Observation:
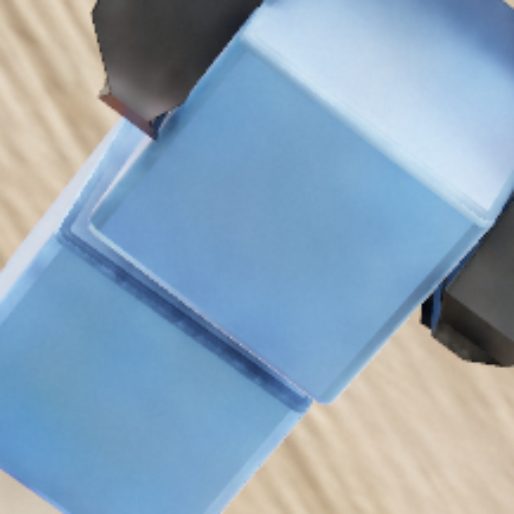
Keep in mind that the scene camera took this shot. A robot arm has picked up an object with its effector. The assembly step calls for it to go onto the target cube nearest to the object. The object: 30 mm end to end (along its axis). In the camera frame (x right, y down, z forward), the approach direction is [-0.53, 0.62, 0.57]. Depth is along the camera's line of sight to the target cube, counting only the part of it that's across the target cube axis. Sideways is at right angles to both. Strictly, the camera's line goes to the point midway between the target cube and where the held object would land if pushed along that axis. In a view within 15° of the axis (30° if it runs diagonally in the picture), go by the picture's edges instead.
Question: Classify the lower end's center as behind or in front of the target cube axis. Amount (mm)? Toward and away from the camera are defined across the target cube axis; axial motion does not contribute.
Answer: In front, 2 mm

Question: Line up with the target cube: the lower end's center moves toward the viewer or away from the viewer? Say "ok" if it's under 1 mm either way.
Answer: Away

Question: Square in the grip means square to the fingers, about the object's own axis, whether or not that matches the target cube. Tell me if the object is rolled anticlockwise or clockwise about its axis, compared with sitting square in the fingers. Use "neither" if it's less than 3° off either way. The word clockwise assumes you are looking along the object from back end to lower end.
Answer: neither

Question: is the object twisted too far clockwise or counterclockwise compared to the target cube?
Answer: clockwise

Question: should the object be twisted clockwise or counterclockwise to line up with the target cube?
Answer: counterclockwise

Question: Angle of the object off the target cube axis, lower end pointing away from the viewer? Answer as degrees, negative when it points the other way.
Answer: 2

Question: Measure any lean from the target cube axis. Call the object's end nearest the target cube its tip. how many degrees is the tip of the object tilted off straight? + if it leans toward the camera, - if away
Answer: -2°

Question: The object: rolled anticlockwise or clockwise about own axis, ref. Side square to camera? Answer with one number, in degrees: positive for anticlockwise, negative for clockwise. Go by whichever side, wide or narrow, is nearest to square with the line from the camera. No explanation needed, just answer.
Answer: 5

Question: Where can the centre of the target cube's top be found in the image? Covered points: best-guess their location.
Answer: (228, 241)

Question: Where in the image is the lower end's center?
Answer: (256, 239)

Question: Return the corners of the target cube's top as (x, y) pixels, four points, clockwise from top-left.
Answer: (149, 76), (395, 253), (310, 412), (54, 229)

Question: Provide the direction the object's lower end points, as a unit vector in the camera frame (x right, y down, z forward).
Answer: [-0.53, 0.60, 0.60]

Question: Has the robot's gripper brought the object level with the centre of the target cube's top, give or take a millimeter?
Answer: No

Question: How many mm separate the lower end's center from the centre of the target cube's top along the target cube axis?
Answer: 4 mm

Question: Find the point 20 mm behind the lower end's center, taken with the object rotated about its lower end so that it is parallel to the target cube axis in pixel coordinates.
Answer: (363, 107)

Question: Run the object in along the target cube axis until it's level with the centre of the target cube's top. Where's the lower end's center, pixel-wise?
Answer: (234, 265)

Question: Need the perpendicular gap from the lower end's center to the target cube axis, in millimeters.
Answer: 3 mm
